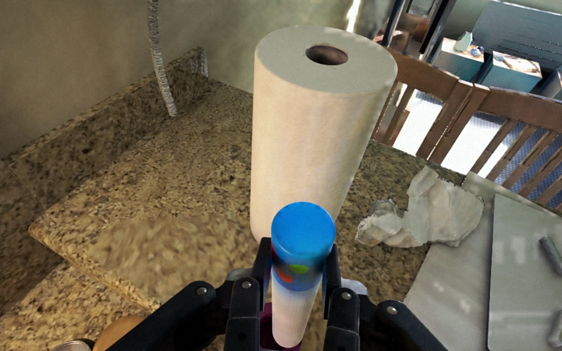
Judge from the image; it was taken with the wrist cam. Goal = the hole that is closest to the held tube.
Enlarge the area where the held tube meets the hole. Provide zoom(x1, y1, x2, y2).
zoom(200, 231, 320, 351)
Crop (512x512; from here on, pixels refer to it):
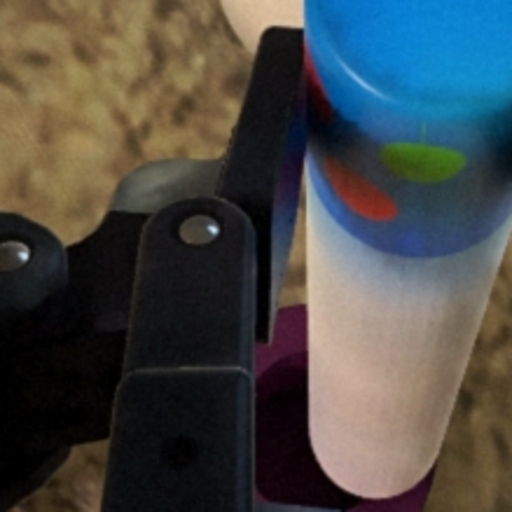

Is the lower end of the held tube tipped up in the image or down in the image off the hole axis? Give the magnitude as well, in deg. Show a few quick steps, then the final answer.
Lower end at x=375, y=423
50 mm back along its center line: x=380, y=369
If it were straight, that would be at x=401, y=363
The difference has a component of 6.9 px down in the image
At about 4.69 px/mm, that's 6.9 / 4.69 = 1.5 mm
Its upper end leans asin(1.5 / 50) = 2° that way, so its lower end points up in the image
Final answer: 2° up

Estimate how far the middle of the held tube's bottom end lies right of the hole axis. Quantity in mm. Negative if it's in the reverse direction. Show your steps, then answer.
Lower end at x=375, y=423, hole at x=316, y=430
Gap along the axis ≈ 8.2 mm
Pushed straight in, it lands at x=372, y=432
Its miss has a component of 56.3 px right
Scale that way ≈ 3.8 px/mm
Offset = 56.3 / 3.8 = 14.8 mm
Final answer: 14.8

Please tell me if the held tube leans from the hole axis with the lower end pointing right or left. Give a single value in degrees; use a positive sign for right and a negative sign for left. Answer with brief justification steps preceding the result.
Lower end at x=375, y=423
50 mm back along its center line: x=380, y=369
If it were straight, that would be at x=401, y=363
The difference has a component of 21.1 px left
At about 4.36 px/mm, that's 21.1 / 4.36 = 4.8 mm
Its upper end leans asin(4.8 / 50) = 6° that way, so its lower end points right
Final answer: 6
